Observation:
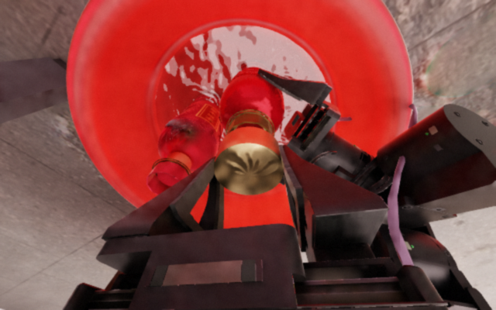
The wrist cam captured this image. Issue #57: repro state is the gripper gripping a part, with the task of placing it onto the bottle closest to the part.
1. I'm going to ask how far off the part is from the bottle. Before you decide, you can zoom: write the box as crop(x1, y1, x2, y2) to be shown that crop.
crop(190, 100, 290, 200)
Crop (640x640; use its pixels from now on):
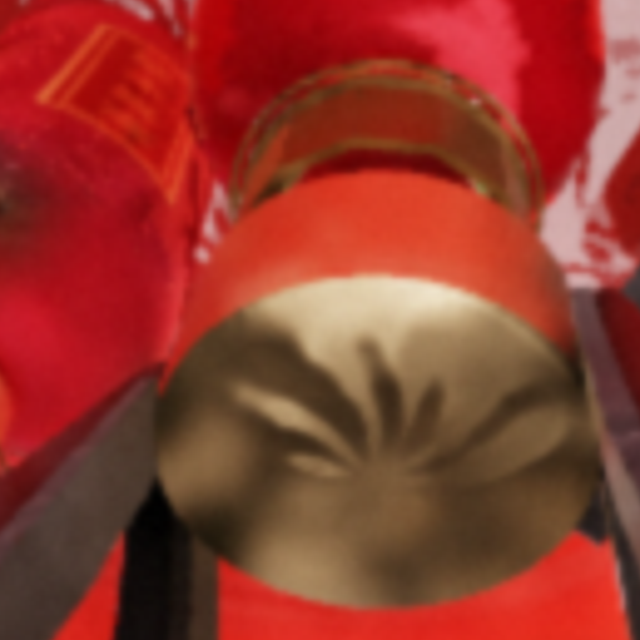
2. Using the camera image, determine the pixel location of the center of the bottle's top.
(381, 278)
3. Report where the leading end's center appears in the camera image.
(382, 341)
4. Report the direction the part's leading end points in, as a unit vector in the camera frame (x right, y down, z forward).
[0.03, -0.61, 0.79]
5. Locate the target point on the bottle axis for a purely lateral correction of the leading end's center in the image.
(376, 354)
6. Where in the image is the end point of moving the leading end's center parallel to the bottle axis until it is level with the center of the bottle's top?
(386, 266)
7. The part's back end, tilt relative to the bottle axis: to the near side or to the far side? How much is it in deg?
far side, 3 degrees
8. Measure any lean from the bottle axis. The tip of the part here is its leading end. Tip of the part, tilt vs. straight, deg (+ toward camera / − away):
3°
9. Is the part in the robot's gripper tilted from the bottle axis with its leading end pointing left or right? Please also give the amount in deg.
0 degrees
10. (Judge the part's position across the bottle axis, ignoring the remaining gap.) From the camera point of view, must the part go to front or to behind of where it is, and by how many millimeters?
To behind, 2.0 mm
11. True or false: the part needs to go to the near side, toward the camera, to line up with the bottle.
False
